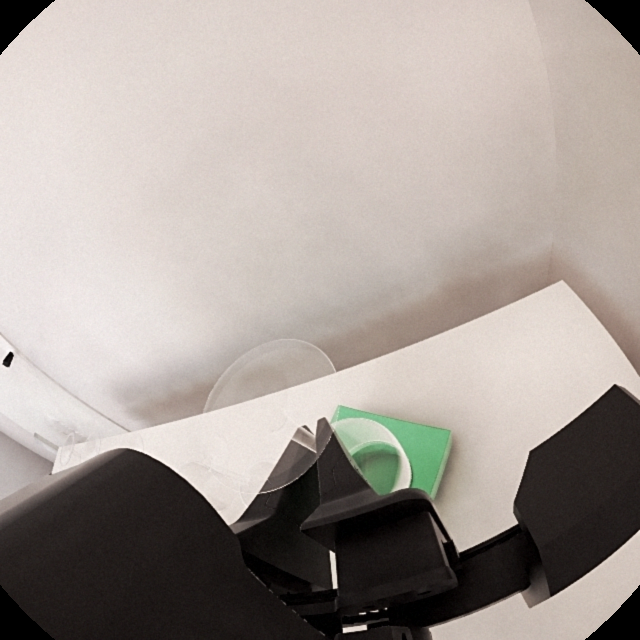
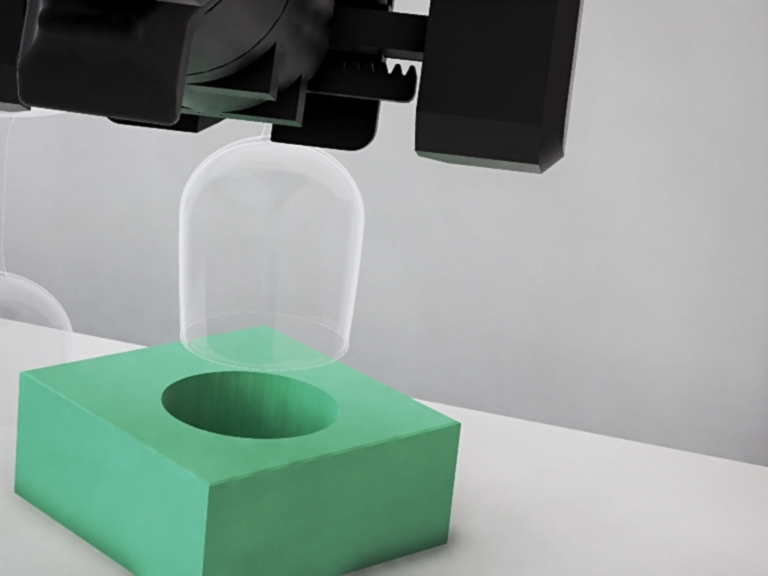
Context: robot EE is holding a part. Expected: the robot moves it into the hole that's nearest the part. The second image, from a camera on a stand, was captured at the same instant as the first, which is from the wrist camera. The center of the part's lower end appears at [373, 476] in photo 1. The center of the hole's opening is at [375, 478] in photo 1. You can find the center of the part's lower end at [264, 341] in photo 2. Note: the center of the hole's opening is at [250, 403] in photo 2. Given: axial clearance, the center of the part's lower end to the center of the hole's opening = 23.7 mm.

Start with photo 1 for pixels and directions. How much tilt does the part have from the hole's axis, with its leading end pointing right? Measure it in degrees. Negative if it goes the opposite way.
+1
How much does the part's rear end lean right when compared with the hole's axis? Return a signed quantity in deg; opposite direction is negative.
-1
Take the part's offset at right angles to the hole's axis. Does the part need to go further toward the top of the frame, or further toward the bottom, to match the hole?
Further toward the top
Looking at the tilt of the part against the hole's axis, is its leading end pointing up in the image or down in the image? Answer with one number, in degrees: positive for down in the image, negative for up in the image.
-1
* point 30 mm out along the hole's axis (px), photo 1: [364, 472]
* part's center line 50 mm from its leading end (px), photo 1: [349, 463]
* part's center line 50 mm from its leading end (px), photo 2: [274, 192]
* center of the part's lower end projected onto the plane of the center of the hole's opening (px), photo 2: [258, 409]
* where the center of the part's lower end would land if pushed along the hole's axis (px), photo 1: [381, 481]
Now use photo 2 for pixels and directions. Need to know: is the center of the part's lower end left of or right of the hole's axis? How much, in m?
right, 0.0027 m
